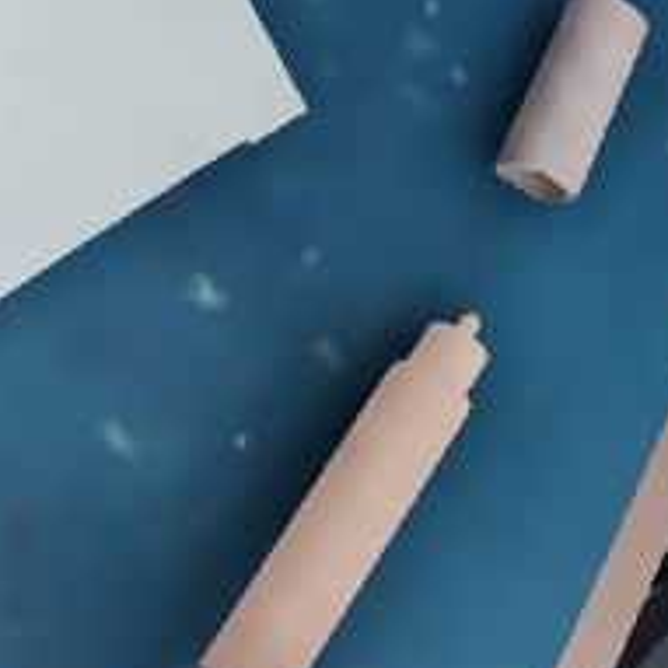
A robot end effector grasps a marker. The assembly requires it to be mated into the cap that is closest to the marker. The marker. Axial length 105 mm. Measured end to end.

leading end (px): (475, 315)
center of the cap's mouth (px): (534, 183)
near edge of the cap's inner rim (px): (539, 173)
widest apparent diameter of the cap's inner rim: 70 px
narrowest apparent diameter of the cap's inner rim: 21 px
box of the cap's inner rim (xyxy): [502, 165, 566, 200]
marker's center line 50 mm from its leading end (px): (280, 624)
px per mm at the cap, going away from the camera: 2.2
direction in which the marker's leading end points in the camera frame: [0.52, -0.80, 0.30]
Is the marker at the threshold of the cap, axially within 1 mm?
no
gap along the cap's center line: 20 mm
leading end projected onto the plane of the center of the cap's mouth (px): (532, 187)
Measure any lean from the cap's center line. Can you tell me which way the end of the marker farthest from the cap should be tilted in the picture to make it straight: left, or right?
Right
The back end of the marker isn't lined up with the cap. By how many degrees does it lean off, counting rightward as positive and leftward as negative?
-7°
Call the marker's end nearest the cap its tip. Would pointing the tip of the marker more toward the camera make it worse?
No
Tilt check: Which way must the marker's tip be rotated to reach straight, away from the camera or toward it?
The tip must be rotated 13° toward the camera.
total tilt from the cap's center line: 15°
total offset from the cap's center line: 2 mm
